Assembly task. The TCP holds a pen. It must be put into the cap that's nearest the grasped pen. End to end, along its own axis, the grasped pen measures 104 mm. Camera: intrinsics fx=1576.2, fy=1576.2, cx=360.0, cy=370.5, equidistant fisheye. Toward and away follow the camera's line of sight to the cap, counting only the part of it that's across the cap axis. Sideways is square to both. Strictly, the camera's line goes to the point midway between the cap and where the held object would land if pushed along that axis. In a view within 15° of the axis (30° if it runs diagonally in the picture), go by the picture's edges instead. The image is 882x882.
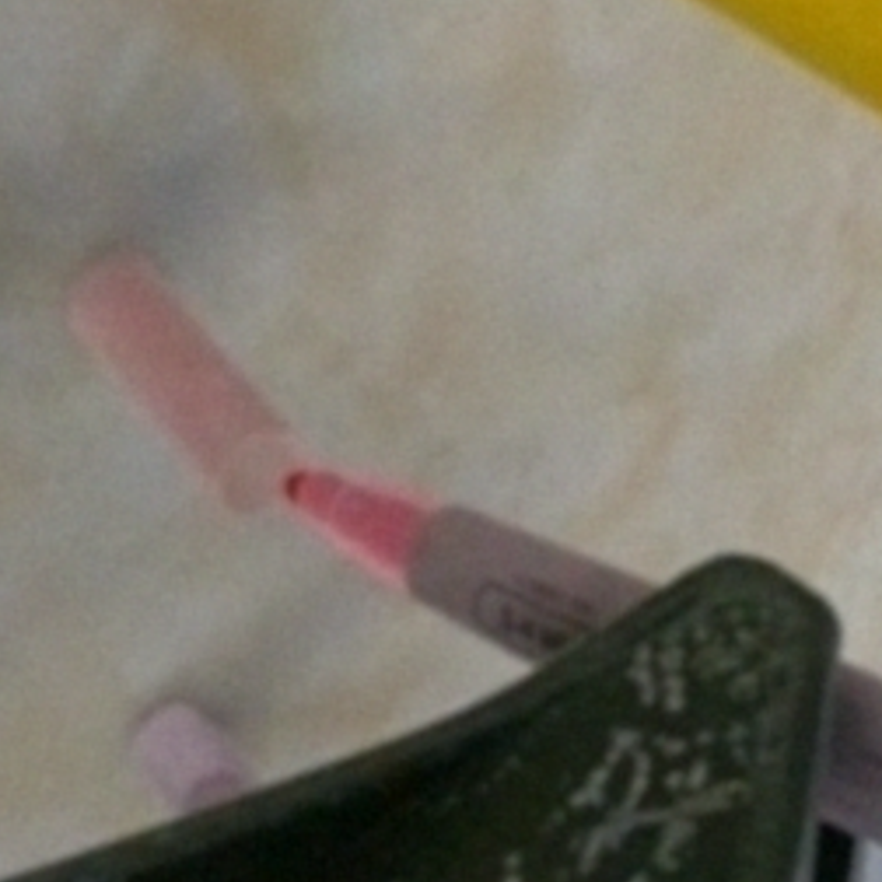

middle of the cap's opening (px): (262, 474)
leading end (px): (285, 479)
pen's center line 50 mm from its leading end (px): (623, 641)
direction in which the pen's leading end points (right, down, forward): [-0.63, -0.24, 0.74]
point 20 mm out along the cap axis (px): (354, 582)
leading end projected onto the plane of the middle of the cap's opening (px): (258, 448)

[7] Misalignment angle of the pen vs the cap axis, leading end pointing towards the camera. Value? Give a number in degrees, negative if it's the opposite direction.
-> -11

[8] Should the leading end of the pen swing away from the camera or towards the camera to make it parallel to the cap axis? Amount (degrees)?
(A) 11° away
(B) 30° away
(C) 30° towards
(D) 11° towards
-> D

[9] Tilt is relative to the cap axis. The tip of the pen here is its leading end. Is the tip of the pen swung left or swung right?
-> It's swung left.

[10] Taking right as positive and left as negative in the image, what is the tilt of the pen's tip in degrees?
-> -15°

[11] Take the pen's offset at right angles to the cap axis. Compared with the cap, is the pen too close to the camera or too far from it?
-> Too close

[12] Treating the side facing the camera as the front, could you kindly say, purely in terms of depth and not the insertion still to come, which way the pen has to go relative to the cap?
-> Toward the back
